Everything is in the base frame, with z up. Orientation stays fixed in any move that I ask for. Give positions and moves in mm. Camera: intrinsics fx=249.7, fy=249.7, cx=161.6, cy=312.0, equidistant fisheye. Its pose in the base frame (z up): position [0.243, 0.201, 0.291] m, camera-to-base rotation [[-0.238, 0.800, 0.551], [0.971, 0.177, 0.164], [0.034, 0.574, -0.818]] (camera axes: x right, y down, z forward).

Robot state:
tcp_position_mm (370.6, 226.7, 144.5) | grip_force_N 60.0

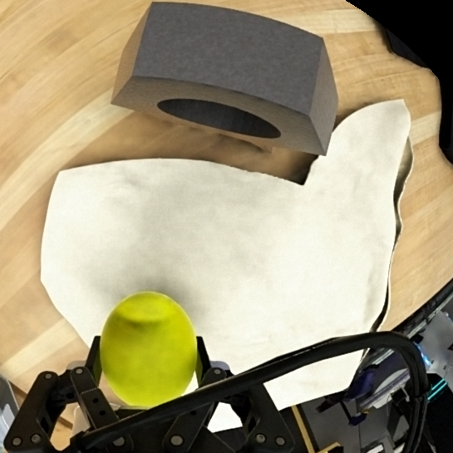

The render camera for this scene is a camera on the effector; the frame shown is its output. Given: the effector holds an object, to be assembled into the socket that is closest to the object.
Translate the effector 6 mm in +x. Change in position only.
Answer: (6.0, 0.0, 0.0)
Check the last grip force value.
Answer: 60.0 N
